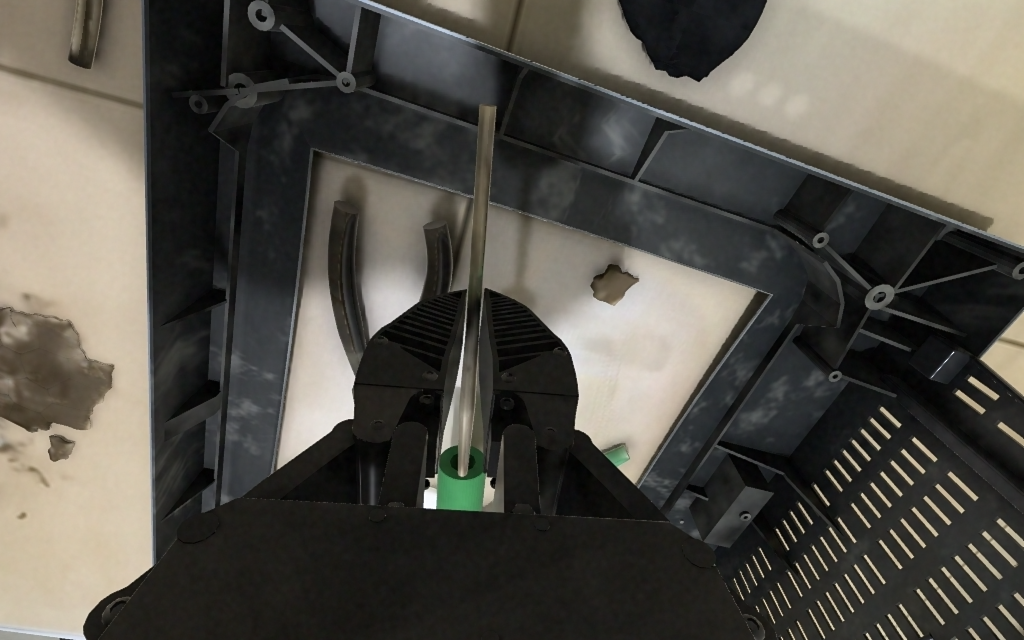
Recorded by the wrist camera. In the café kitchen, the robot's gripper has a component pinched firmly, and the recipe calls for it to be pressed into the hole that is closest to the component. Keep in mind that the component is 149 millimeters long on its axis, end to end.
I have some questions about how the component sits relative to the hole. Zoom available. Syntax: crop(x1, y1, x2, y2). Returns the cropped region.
crop(420, 410, 520, 510)
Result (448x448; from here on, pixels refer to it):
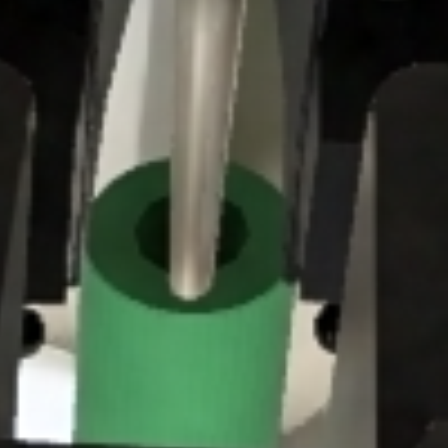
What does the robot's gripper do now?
Move the component 7 mm away from the viewer. Then guide it straight in.
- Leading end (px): [190, 282]
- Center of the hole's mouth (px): [191, 231]
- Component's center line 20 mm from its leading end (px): [201, 126]
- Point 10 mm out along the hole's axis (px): [197, 156]
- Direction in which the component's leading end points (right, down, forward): [-0.10, 0.87, 0.48]
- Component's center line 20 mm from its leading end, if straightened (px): [202, 127]
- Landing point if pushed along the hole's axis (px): [190, 286]
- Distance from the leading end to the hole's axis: 7 mm
